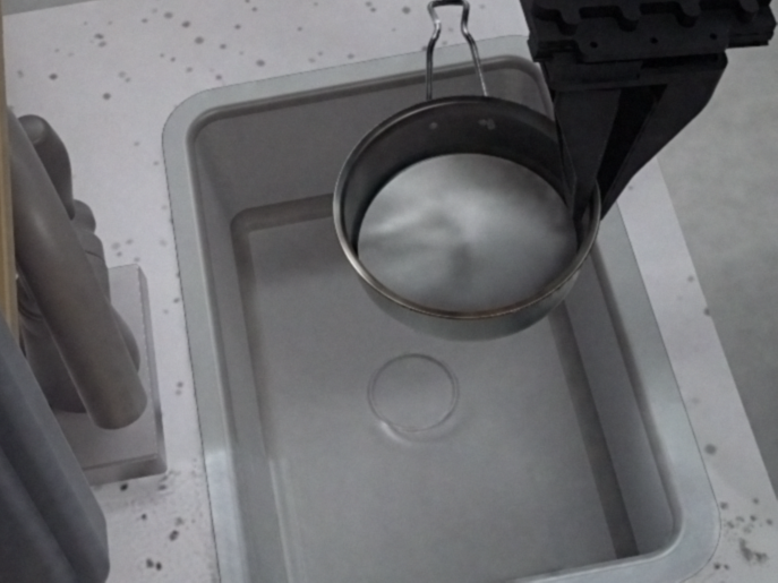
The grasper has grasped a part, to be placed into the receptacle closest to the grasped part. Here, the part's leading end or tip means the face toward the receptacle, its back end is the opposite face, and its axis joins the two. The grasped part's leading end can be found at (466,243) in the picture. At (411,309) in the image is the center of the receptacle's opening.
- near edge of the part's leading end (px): (471,344)
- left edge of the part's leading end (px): (353,247)
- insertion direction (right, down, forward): [0.07, 0.54, 0.84]
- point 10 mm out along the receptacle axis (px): (411,296)
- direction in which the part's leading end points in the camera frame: [0.08, 0.52, 0.85]
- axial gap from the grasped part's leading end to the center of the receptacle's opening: 49.0 mm
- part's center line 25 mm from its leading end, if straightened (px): (466,205)
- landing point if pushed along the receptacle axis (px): (467,309)
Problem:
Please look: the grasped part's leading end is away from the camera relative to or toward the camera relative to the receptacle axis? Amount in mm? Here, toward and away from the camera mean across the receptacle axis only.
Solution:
toward, 1.0 mm
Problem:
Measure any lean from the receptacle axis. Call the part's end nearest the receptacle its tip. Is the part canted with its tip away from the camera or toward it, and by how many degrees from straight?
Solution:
Tip away from the camera, 2°
